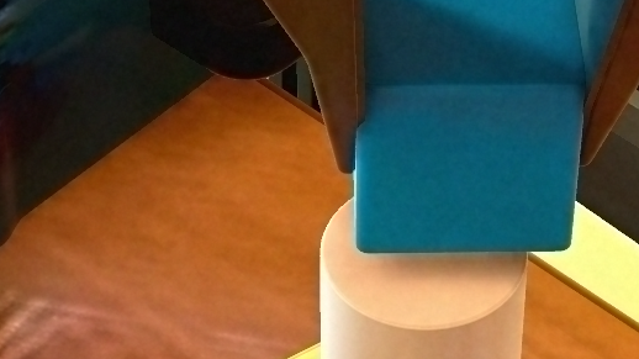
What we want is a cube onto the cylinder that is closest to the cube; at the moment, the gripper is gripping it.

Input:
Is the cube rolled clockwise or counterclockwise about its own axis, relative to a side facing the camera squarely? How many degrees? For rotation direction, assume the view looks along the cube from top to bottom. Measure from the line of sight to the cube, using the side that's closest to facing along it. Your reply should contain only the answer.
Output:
4° counterclockwise
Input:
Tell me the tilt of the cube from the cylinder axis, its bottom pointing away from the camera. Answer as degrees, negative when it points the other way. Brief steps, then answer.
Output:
If it were straight, the cube would be seen about 44° from end-on
It's seen about 49° from end-on
Its top leans 49 - 44 = 5° farther from the camera, so its bottom points closer to the camera
=> -5
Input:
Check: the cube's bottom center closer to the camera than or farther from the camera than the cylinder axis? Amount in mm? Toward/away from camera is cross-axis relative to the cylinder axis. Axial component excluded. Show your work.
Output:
Bottom at [458, 183], cylinder at [424, 249]
Gap along the axis ≈ 5.5 mm
Pushed straight on, it lands at [457, 211]
Its miss has a component of 39.9 px farther from the camera
Scale that way ≈ 5.24 px/mm
Offset = 39.9 / 5.24 = 7.6 mm
=> 7.6 mm farther
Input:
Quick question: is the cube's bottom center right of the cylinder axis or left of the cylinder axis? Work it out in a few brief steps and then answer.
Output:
Bottom at [458, 183], cylinder at [424, 249]
Gap along the axis ≈ 5.5 mm
Pushed straight on, it lands at [457, 211]
Its miss has a component of 31.9 px right
Scale that way ≈ 7.23 px/mm
Offset = 31.9 / 7.23 = 4.4 mm
=> right
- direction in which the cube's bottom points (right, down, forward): [-0.04, 0.75, 0.65]
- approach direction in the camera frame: [-0.04, 0.70, 0.72]
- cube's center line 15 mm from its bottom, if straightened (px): [462, 105]
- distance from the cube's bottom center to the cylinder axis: 8.8 mm
